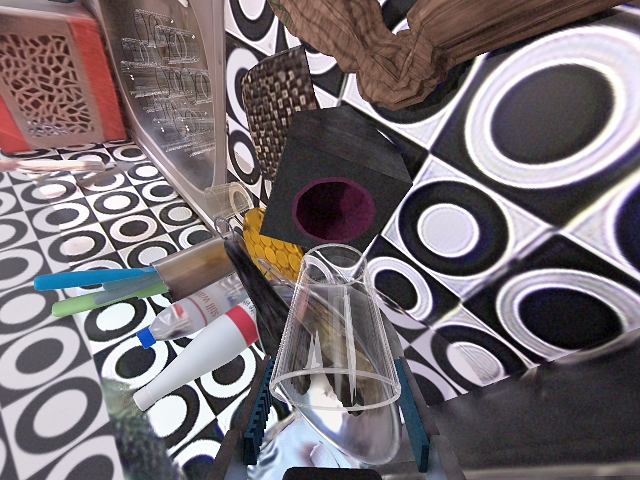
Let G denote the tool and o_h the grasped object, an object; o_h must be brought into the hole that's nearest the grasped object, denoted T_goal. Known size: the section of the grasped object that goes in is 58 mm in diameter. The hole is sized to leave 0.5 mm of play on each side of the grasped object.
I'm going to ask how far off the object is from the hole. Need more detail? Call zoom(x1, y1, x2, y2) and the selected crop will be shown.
zoom(200, 100, 500, 400)
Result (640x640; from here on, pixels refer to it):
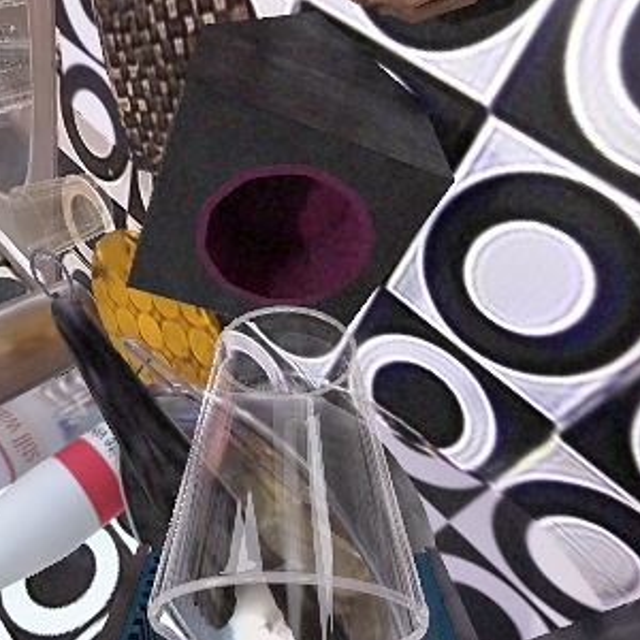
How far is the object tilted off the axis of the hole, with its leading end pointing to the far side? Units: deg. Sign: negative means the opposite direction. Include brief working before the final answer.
Leading end at [285, 354]
50 mm back along its center line: [285, 483]
If it were straight, that would be at [285, 482]
The difference has a component of 0.5 px to the far side
At about 1.61 px/mm, that's 0.5 / 1.61 = 0.3 mm
Its back end leans asin(0.3 / 50) = 0° that way
Final answer: 0
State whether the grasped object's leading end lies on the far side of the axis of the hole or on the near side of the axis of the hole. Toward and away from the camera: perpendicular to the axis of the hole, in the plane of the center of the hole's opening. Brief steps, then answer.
Leading end at [285, 354], hole at [283, 242]
Gap along the axis ≈ 31.9 mm
Pushed straight in, it lands at [285, 294]
Its miss has a component of 51.8 px to the far side
Scale that way ≈ 1.93 px/mm
Offset = 51.8 / 1.93 = 26.8 mm
Final answer: Far side
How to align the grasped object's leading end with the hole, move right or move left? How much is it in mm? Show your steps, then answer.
Leading end at [285, 354], hole at [283, 242]
Gap along the axis ≈ 31.9 mm
Pushed straight in, it lands at [285, 294]
Its miss has a component of 2.2 px right
Scale that way ≈ 2.56 px/mm
Offset = 2.2 / 2.56 = 0.9 mm
Final answer: 0.9 mm left
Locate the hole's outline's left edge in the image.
[204, 243]
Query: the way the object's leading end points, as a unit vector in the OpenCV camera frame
[0.04, -0.70, 0.71]
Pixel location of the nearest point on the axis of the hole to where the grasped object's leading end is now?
[283, 302]
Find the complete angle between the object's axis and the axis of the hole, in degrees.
0
